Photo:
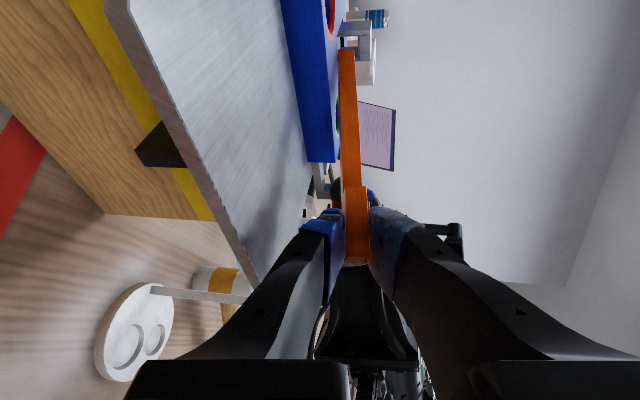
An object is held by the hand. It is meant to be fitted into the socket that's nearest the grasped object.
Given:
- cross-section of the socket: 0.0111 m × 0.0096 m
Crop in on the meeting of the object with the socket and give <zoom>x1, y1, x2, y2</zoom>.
<zoom>290, 0, 390, 100</zoom>
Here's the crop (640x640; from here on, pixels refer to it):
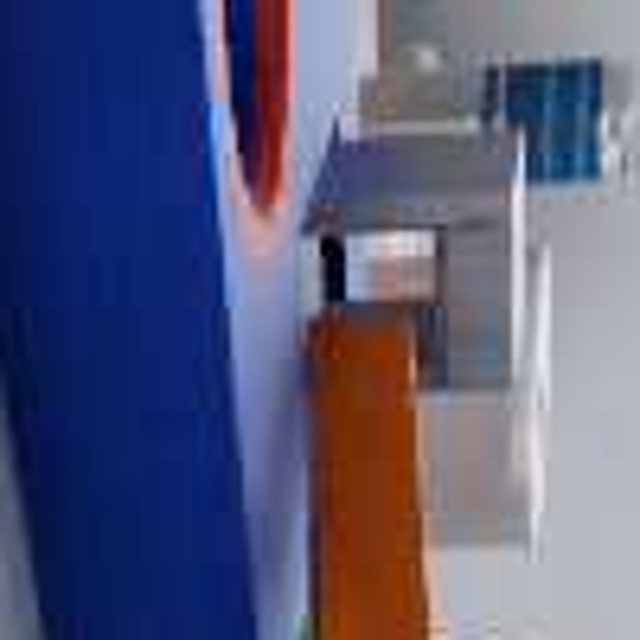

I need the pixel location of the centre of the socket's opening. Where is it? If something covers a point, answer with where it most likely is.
[367, 299]

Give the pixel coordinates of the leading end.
[355, 335]

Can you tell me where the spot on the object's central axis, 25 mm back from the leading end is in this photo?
[365, 608]

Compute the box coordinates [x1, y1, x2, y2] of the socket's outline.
[295, 232, 436, 362]

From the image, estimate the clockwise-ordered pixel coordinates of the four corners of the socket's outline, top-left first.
[295, 239], [435, 232], [436, 357], [302, 362]

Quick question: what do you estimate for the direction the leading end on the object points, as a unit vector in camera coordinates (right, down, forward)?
[0.00, -0.96, 0.29]

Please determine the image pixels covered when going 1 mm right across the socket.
12.0

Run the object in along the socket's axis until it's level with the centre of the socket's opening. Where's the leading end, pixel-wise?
[372, 277]

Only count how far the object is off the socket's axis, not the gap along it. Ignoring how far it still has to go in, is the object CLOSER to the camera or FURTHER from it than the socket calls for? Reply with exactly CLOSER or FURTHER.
CLOSER

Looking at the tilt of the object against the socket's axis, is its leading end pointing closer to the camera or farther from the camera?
closer

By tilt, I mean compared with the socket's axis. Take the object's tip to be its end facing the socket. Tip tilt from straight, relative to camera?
24° toward the camera.

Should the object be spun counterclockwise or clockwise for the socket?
Counterclockwise

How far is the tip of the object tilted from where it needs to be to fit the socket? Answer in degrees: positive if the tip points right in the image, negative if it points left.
-14°

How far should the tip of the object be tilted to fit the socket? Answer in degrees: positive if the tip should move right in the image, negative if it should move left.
+14°
